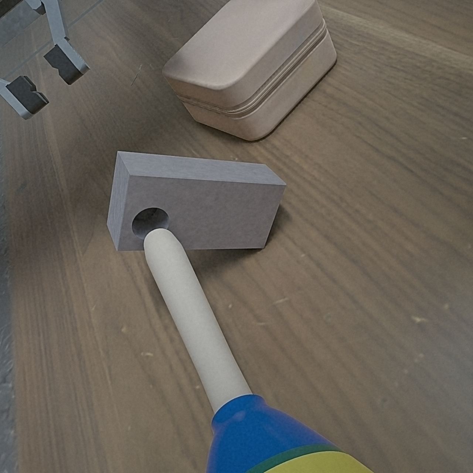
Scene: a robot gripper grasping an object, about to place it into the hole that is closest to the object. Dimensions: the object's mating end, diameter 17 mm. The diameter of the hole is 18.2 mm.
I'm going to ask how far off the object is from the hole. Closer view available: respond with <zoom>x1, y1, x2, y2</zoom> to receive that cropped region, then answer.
<zoom>90, 180, 240, 330</zoom>
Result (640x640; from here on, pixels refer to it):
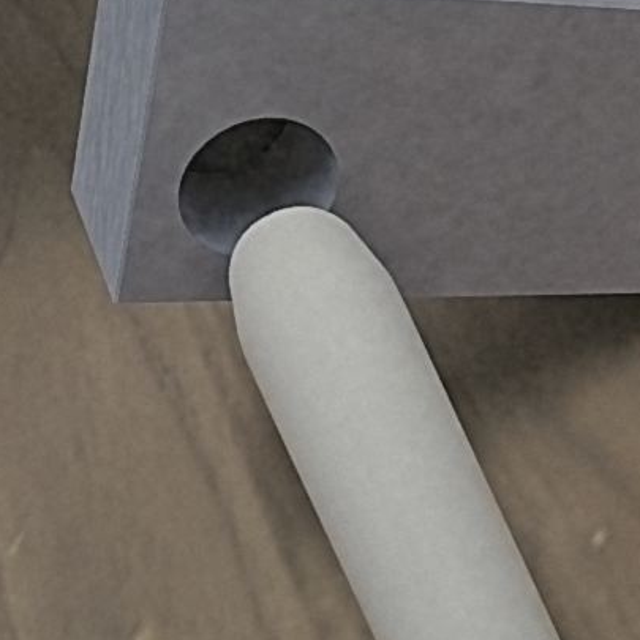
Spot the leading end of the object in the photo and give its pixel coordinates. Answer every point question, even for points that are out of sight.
(290, 254)
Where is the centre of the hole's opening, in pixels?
(259, 188)
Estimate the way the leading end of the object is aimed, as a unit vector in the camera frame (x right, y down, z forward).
[-0.36, -0.49, 0.80]
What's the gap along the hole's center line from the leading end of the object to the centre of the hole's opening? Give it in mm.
8 mm
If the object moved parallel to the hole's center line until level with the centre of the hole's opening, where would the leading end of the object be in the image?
(269, 214)
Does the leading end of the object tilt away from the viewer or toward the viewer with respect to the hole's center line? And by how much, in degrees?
6° away
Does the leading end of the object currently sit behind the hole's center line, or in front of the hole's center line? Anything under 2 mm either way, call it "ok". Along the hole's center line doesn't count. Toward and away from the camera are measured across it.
behind
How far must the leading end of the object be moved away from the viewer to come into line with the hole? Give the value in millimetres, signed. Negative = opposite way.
-4
